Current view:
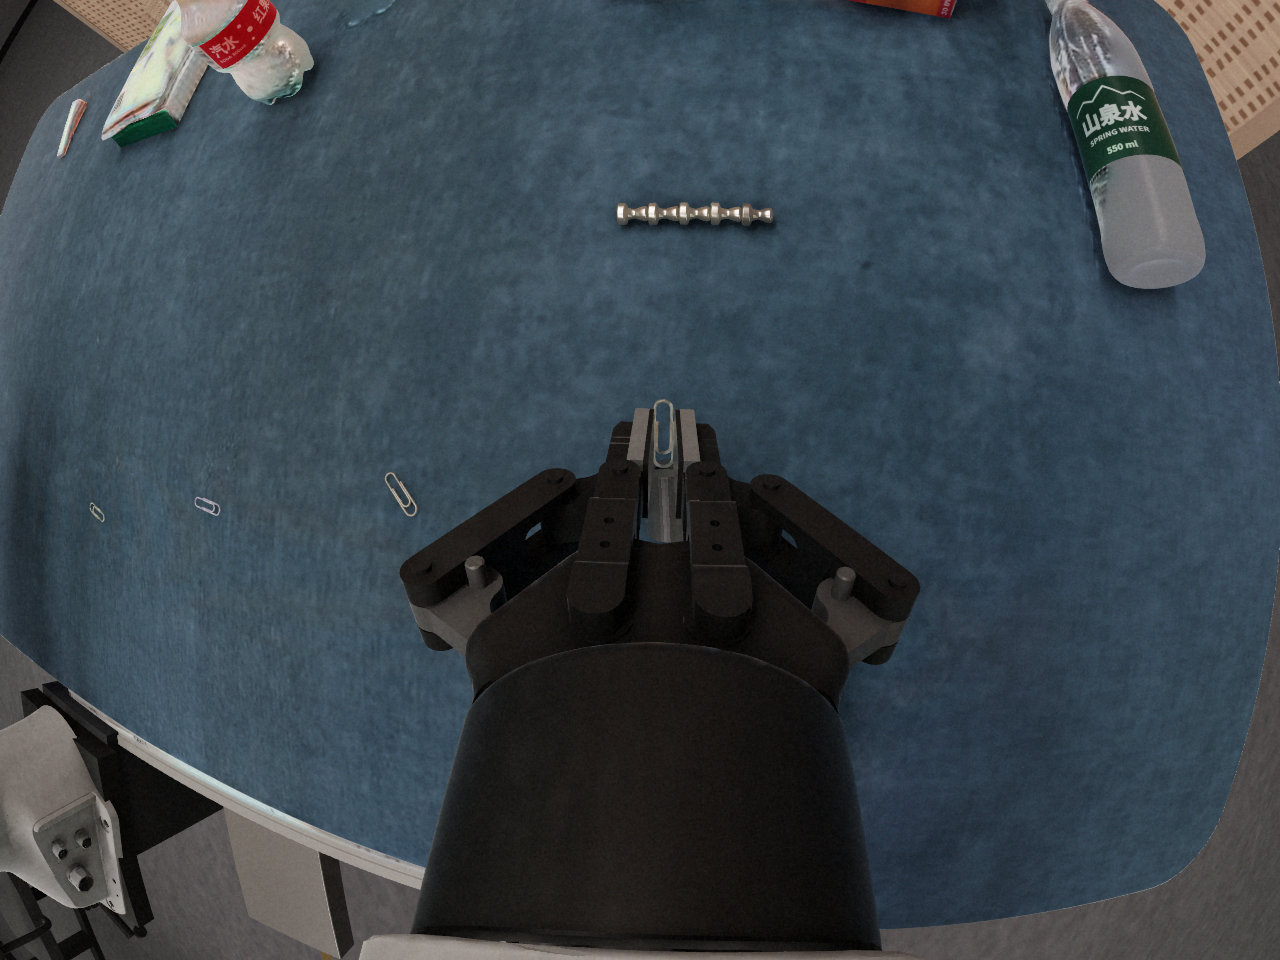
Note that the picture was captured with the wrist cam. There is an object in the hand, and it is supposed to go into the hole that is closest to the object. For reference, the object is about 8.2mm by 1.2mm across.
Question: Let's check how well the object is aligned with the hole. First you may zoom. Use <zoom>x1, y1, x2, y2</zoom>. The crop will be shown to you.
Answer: <zoom>610, 400, 710, 500</zoom>
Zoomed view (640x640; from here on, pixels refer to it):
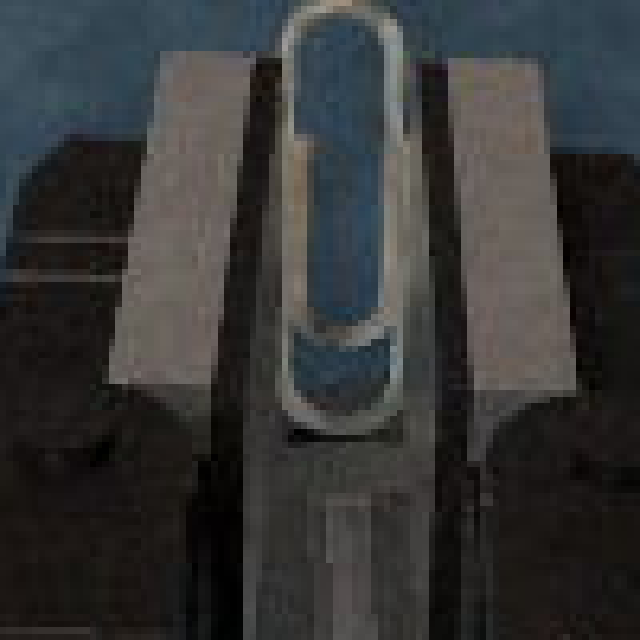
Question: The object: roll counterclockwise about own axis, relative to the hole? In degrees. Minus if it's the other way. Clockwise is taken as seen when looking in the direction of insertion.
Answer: 2
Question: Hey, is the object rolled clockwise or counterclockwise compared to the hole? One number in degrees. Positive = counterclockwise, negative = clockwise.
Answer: 2
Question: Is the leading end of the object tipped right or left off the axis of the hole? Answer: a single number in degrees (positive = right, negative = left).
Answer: -4
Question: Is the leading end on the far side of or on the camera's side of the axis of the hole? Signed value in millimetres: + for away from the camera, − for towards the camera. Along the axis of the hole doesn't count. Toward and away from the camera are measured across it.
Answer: -1.5
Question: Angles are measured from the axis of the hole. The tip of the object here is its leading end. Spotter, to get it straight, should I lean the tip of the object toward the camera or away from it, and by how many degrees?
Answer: Toward the camera, 11°
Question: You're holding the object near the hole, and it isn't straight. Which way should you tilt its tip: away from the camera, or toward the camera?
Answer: toward
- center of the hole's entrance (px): (367, 434)
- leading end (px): (339, 432)
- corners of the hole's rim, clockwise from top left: (288, 427), (448, 424), (446, 440), (285, 443)
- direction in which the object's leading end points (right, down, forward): [0.00, 0.83, 0.56]
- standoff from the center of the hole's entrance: 0.8 mm
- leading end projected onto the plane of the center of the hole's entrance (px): (340, 444)
